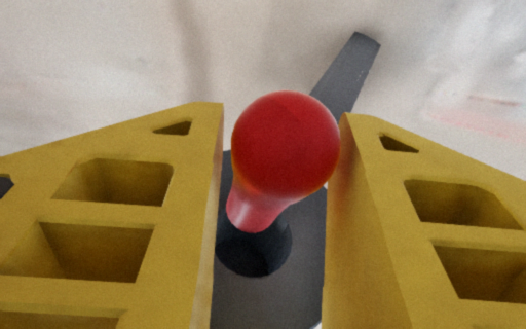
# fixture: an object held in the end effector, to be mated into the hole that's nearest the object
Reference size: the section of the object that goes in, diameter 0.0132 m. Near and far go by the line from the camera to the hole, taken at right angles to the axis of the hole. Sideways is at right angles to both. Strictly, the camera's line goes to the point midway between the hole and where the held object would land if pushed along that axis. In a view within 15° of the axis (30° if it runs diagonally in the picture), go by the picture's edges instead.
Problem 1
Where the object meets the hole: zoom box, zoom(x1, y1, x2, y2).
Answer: zoom(80, 0, 400, 320)
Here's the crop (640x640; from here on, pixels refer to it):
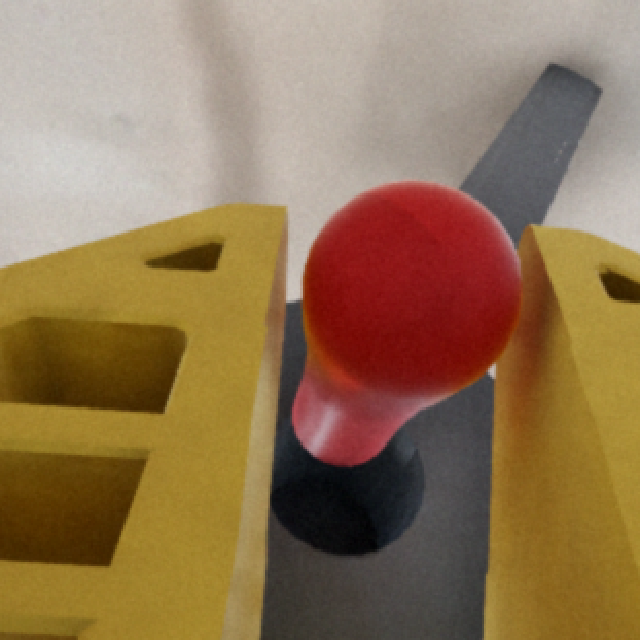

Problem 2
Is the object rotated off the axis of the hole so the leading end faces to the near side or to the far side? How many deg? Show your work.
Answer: Leading end at (342, 417)
30 mm back along its center line: (403, 307)
If it were straight, that would be at (409, 255)
The difference has a component of 46.9 px to the near side
At about 10.88 px/mm, that's 46.9 / 10.88 = 4.3 mm
Its tail end leans asin(4.3 / 30) = 8° that way, so its leading end points to the far side
Final answer: Far side, 8°

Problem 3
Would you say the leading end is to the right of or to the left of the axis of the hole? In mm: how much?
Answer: Left, 2.6 mm

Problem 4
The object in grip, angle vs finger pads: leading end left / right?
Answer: Left

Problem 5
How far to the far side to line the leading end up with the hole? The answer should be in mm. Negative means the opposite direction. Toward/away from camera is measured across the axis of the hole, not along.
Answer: -3.2

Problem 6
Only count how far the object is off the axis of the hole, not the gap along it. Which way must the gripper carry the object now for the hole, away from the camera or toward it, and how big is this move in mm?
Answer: Toward the camera, 3.2 mm.
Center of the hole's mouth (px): (344, 474)
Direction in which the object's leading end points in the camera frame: [-0.17, 0.36, 0.92]
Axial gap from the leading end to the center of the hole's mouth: 5.5 mm
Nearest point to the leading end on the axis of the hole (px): (354, 454)
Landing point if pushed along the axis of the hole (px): (333, 439)
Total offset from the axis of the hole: 4.1 mm
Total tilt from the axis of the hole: 9°
